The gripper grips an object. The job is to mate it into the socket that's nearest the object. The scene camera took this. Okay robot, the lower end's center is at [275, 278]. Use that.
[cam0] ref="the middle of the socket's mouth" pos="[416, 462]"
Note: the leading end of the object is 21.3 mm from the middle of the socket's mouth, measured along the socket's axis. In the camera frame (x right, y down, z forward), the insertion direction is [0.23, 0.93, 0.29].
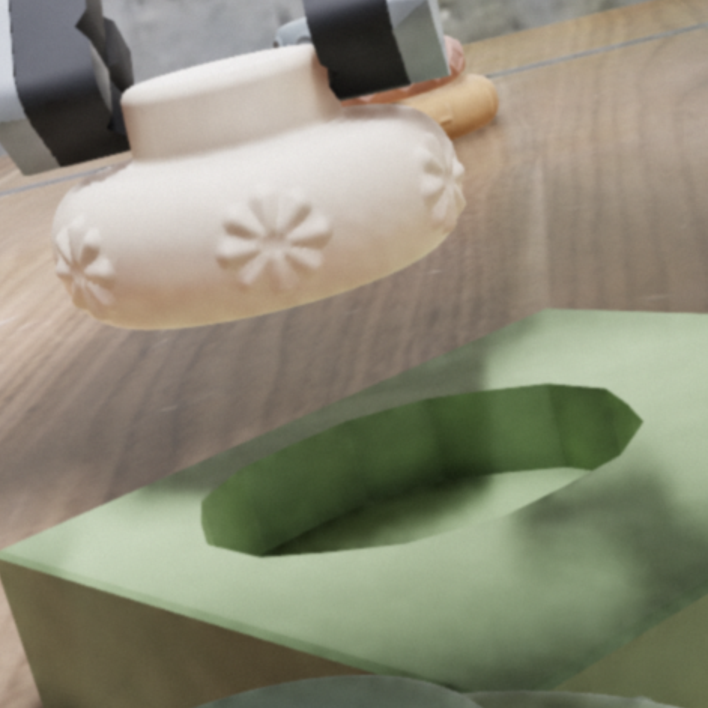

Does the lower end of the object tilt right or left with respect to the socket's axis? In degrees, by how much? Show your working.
Lower end at [275, 278]
20 mm back along its center line: [235, 123]
If it were straight, that would be at [233, 123]
The difference has a component of 2.1 px right
At about 8.1 px/mm, that's 2.1 / 8.1 = 0.3 mm
Its upper end leans asin(0.3 / 20) = 1° that way, so its lower end points left
So: left, 1 degree
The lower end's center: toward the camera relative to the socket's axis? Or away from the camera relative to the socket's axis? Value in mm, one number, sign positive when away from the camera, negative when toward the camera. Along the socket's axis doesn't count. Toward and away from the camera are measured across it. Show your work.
Lower end at [275, 278], socket at [416, 462]
Gap along the axis ≈ 21.3 mm
Pushed straight in, it lands at [317, 435]
Its miss has a component of 51.6 px away from the camera
Scale that way ≈ 2.22 px/mm
Offset = 51.6 / 2.22 = 23.2 mm
So: 23.2
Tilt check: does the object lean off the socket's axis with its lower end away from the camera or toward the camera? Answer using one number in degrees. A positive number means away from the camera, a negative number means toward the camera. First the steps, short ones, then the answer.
Lower end at [275, 278]
20 mm back along its center line: [235, 123]
If it were straight, that would be at [233, 123]
The difference has a component of 0.2 px toward the camera
At about 0.75 px/mm, that's 0.2 / 0.75 = 0.3 mm
Its upper end leans asin(0.3 / 20) = 1° that way, so its lower end points away from the camera
So: 1
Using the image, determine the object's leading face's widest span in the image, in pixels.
366 px
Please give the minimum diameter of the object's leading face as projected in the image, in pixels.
69 px
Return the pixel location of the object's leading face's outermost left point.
[96, 322]
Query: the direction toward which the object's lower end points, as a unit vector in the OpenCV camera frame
[0.22, 0.93, 0.31]
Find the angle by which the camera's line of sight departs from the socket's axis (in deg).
73 degrees
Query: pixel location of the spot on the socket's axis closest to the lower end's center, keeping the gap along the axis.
[372, 290]
